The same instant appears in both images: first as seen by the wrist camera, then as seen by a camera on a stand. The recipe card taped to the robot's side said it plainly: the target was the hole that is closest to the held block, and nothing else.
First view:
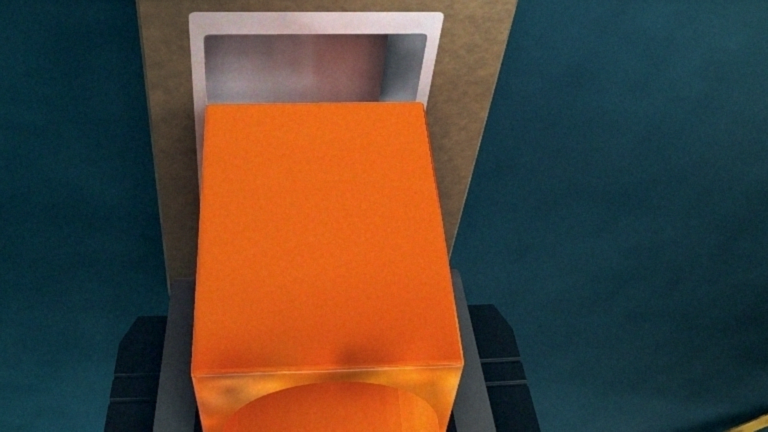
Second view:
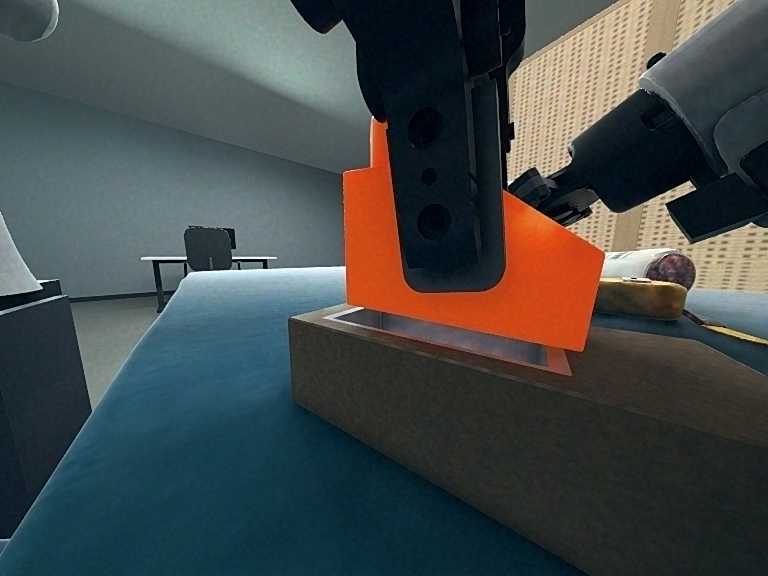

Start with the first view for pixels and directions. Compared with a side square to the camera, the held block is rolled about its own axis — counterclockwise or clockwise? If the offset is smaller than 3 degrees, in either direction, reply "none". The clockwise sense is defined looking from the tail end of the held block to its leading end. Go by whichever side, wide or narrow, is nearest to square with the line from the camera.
none

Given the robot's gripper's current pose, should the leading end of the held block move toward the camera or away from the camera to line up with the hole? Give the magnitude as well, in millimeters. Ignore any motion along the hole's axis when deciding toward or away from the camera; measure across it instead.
5.4 mm toward

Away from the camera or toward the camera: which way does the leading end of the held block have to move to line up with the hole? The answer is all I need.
toward

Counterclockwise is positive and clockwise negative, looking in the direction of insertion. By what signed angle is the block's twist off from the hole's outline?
+3°

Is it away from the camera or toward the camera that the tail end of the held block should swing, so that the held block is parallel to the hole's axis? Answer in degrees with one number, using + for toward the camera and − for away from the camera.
2

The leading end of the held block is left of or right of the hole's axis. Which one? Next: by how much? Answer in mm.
0.2 mm right

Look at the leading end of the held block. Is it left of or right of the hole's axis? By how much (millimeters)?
0.2 mm right

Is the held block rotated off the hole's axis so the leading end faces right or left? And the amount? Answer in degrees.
4 degrees right
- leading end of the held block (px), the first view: [314, 238]
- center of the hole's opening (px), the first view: [307, 190]
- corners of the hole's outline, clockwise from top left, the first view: [203, 34], [428, 33], [379, 299], [216, 309]
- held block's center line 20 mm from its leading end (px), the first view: [319, 346]
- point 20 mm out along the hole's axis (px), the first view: [320, 291]
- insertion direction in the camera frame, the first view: [-0.15, -0.75, 0.64]
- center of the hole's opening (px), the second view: [431, 322]
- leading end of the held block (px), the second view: [449, 308]
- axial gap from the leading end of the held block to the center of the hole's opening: 5.5 mm
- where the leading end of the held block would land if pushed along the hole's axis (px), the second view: [448, 324]
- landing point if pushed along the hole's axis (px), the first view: [311, 212]

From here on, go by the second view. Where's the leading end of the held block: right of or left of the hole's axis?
right

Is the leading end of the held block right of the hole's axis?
yes
